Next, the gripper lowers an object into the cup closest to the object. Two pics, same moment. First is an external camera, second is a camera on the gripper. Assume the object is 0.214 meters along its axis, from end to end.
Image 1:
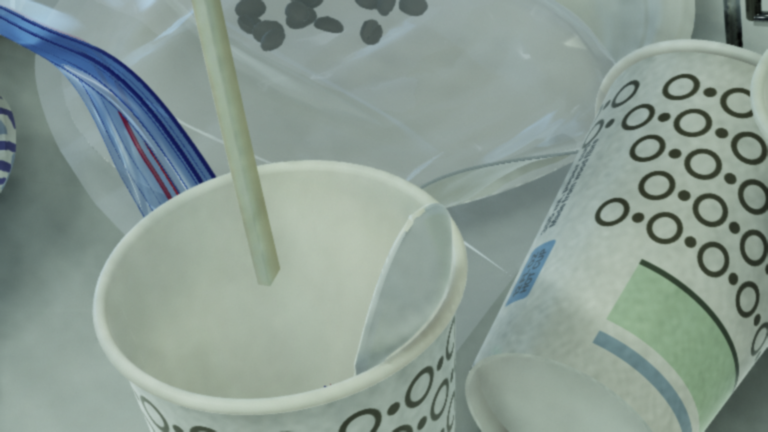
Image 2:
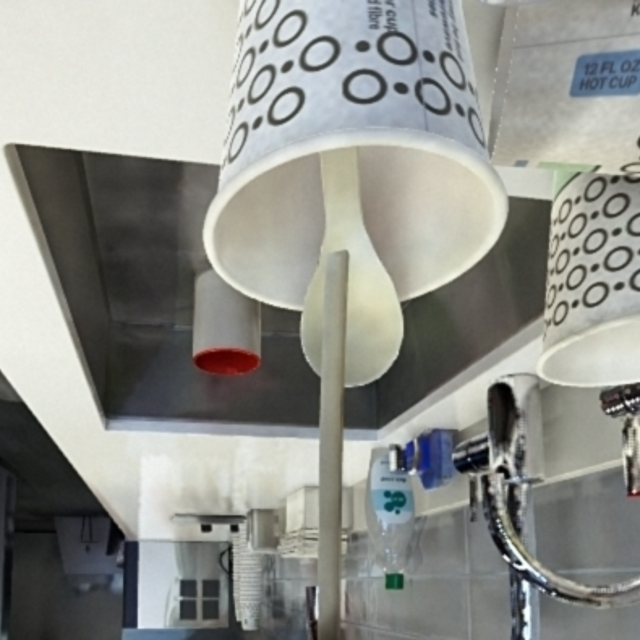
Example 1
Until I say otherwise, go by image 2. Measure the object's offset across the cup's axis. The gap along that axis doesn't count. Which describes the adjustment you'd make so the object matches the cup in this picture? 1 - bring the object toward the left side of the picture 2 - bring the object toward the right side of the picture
2
